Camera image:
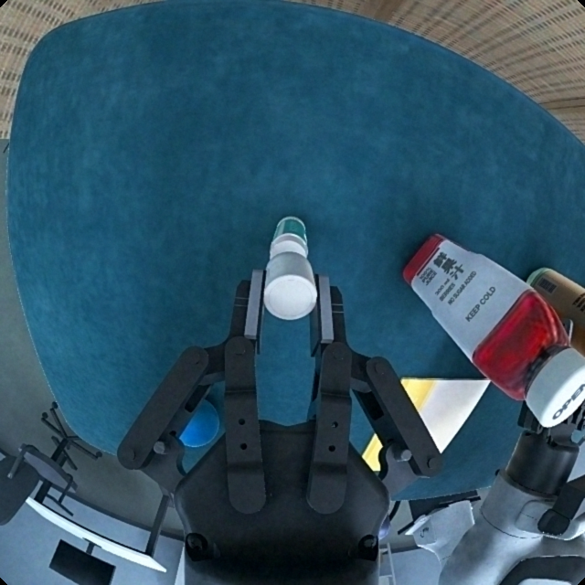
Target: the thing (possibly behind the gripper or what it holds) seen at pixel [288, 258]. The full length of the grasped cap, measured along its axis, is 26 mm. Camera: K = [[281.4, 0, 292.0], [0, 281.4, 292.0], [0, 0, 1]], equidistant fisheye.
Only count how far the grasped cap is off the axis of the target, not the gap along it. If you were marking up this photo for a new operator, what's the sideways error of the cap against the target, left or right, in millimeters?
Right, 1.1 mm
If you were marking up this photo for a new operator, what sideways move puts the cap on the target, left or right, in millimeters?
Left, 1.1 mm
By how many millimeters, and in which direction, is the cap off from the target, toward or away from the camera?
2.4 mm away from the camera
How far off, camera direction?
2.4 mm too far from the camera.
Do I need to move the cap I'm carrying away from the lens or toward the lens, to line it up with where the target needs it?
I need to move it toward the lens.
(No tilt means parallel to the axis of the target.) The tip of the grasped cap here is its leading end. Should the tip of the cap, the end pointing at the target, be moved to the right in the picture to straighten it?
Yes
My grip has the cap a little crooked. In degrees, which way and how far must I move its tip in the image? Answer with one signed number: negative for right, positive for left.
-4°
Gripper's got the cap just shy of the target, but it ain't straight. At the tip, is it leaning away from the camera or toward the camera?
Toward
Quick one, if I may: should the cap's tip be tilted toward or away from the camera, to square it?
Away
